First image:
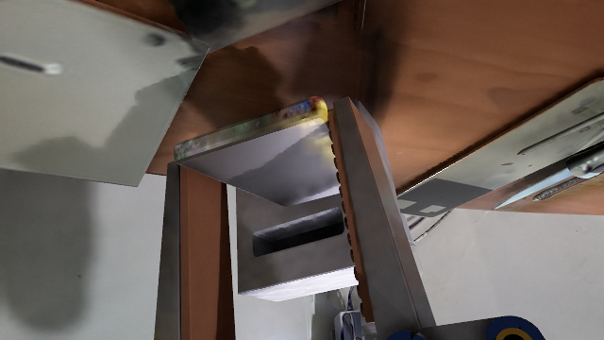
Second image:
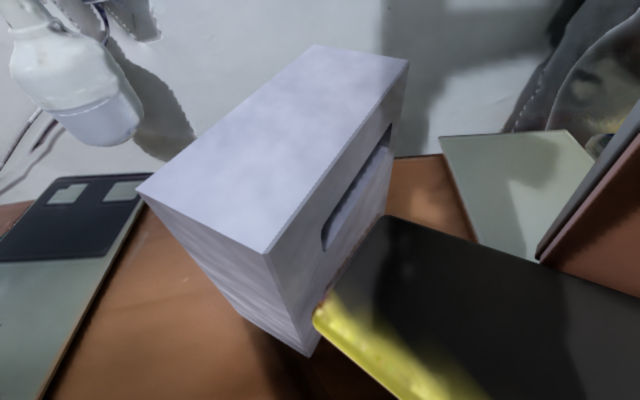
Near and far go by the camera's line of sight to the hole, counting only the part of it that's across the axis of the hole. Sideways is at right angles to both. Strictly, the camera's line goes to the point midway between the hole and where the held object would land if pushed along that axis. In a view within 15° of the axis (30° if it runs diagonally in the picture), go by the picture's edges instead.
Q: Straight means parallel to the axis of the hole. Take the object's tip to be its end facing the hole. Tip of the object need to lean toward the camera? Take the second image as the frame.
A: Yes
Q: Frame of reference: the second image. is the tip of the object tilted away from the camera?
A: yes
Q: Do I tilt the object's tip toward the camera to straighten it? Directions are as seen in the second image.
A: Yes.
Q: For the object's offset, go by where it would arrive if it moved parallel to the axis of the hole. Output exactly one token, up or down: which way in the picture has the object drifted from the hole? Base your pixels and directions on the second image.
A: down
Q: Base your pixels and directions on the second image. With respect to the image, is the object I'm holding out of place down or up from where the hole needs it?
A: down
